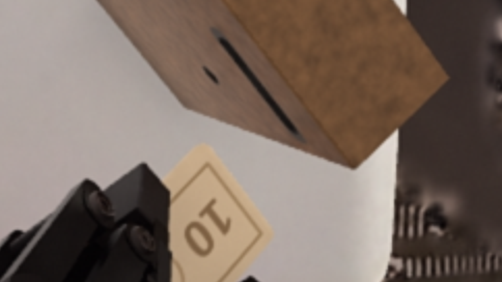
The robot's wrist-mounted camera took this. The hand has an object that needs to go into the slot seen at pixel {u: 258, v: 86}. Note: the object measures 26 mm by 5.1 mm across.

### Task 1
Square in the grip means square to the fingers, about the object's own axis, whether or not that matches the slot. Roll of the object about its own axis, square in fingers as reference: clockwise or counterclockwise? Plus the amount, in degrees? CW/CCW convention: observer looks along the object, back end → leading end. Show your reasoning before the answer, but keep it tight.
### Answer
Across its leading end, its midline runs from [203, 140] to [273, 232]
Square in the fingers, that would run from [204, 140] to [272, 232]
So it's rolled about 2° counterclockwise
So: Counterclockwise, 2 degrees
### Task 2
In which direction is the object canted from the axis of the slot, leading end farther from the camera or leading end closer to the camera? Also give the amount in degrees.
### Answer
Farther, 16 degrees
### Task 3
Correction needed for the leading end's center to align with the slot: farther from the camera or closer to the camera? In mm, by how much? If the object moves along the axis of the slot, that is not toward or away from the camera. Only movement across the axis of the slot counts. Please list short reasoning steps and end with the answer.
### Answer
Leading end at [238, 187], slot at [258, 86]
Gap along the axis ≈ 16.2 mm
Pushed straight in, it lands at [293, 135]
Its miss has a component of 8.0 px farther from the camera
Scale that way ≈ 1.12 px/mm
Offset = 8.0 / 1.12 = 7.1 mm
So: Closer, 7.1 mm
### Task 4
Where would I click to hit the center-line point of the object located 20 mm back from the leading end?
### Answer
[177, 255]
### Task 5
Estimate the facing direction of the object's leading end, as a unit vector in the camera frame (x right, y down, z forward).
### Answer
[0.64, -0.60, 0.47]
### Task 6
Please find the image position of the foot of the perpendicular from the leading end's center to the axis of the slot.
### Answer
[201, 139]
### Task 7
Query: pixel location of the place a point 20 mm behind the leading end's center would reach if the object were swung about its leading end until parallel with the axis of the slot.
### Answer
[168, 254]
